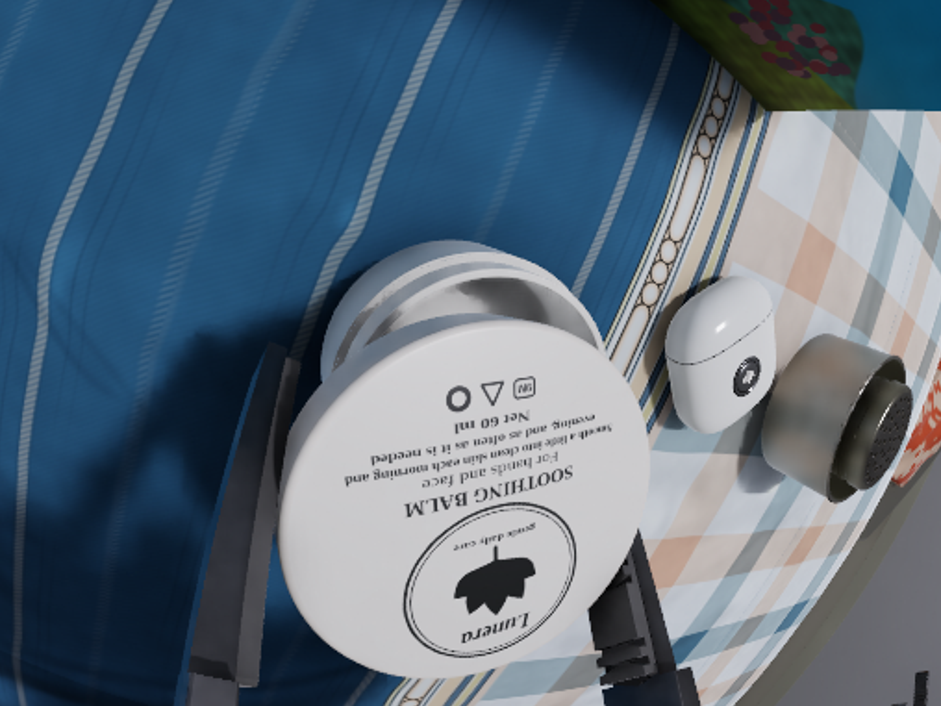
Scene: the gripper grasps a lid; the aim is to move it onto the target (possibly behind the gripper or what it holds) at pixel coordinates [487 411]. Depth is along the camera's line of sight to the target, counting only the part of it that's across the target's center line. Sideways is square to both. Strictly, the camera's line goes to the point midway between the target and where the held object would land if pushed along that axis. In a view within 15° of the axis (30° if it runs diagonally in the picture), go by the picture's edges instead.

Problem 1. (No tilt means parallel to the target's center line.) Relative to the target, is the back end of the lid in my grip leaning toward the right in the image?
Yes
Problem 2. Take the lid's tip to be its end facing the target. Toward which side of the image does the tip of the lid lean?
Left
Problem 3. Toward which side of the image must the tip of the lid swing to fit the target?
Right
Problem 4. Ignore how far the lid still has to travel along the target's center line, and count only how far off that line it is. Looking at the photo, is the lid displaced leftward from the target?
Yes
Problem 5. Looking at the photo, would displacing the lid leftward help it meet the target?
No
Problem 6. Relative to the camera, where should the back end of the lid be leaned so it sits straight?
Away from the camera
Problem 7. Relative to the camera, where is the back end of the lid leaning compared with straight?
Toward the camera
